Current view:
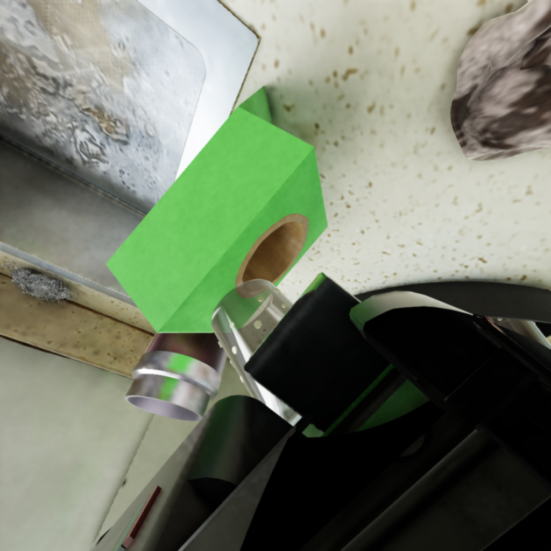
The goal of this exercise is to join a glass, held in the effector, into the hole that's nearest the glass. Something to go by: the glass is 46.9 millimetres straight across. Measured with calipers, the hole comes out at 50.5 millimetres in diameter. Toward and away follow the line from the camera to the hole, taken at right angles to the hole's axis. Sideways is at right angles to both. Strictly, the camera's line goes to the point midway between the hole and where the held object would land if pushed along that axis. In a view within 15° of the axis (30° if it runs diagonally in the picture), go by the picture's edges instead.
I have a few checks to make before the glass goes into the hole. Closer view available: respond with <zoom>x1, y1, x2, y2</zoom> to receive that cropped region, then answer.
<zoom>70, 160, 370, 460</zoom>
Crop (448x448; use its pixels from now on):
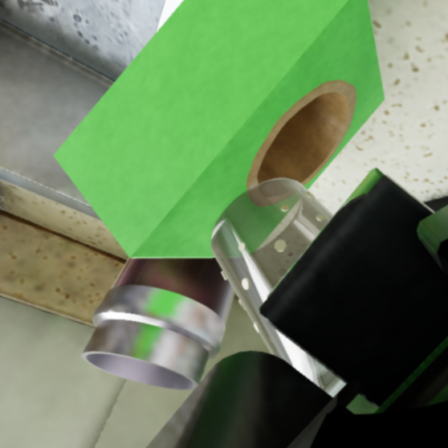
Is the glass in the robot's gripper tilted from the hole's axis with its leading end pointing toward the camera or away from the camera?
away
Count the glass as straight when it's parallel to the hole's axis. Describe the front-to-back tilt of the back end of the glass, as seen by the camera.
Leaning toward the camera
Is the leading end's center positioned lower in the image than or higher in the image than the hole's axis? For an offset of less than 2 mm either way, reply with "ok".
lower
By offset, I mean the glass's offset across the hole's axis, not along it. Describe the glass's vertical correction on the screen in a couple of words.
Move it up
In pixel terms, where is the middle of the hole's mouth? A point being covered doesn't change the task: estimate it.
[306, 147]
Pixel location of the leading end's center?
[259, 219]
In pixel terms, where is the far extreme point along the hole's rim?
[318, 167]
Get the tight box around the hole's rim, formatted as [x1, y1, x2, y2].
[258, 92, 348, 196]
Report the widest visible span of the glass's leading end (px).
111 px
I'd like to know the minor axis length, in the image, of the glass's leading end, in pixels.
57 px
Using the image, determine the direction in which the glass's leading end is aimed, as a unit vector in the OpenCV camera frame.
[-0.60, -0.59, 0.53]
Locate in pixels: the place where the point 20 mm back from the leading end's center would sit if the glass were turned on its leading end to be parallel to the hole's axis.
[294, 254]
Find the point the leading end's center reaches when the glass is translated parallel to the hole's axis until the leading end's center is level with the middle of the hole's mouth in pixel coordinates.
[252, 212]
